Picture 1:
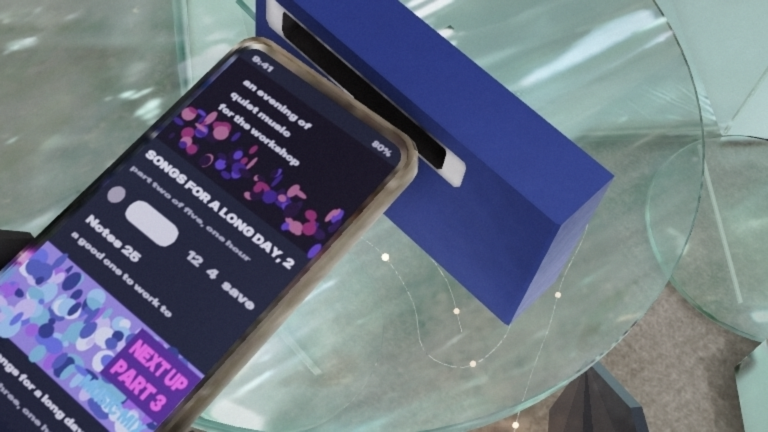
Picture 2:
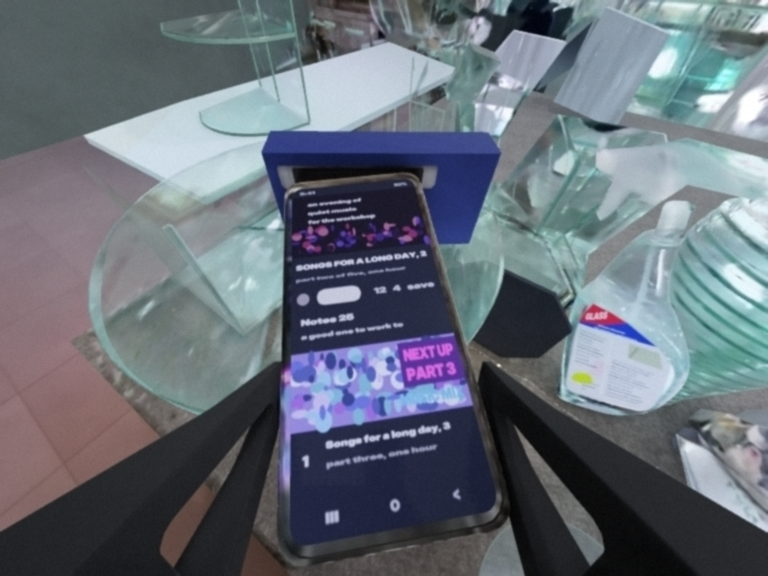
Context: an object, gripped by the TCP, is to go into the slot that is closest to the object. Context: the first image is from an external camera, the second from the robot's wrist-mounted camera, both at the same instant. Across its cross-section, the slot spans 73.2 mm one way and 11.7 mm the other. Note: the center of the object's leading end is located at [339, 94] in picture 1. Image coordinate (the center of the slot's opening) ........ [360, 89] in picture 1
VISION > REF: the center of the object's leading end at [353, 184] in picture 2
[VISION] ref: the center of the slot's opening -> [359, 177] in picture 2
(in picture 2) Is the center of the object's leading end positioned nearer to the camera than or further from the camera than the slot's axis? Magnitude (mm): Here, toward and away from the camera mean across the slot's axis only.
Further, 0.7 mm
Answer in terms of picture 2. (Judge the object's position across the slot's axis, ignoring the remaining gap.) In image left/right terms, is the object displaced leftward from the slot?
Yes
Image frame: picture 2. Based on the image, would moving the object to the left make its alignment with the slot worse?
Yes
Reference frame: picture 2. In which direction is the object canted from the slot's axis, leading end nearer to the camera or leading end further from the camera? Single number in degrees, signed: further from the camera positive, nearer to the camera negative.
-11
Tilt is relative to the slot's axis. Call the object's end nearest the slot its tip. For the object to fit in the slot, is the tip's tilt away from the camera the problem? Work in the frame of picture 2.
No
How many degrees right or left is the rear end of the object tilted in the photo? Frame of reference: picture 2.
6° right.
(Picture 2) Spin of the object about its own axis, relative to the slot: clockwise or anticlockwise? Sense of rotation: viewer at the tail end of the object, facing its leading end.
Anticlockwise
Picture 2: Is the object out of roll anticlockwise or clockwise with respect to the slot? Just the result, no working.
Anticlockwise
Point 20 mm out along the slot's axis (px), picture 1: [314, 122]
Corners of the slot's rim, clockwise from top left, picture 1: [282, 9], [447, 151], [440, 172], [281, 34]
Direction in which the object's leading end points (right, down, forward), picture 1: [0.64, -0.71, 0.30]
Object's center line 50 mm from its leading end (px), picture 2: [362, 259]
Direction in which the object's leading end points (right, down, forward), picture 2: [-0.14, -0.88, 0.45]
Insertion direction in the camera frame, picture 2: [-0.06, -0.78, 0.62]
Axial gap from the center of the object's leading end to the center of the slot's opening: 6.0 mm
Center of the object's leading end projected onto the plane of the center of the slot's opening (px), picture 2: [353, 178]
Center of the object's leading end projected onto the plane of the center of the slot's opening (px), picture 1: [352, 84]
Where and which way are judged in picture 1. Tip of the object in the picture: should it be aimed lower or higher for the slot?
lower
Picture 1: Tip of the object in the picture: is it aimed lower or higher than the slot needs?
higher
